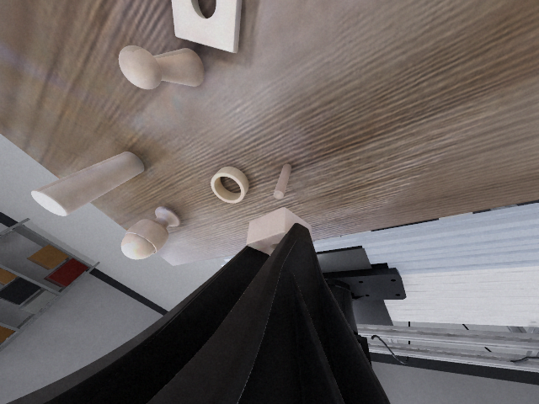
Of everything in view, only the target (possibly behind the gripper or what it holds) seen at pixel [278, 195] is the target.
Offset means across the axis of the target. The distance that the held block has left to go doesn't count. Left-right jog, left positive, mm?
6.8 mm
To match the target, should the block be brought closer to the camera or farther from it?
Farther
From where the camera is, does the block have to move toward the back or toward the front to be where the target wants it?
back
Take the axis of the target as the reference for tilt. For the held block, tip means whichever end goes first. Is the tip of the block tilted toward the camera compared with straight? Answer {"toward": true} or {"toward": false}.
{"toward": true}
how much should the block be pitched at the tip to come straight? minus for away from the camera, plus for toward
-14°
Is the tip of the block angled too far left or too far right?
Too far left
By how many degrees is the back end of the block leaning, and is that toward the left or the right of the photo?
11°, toward the right.
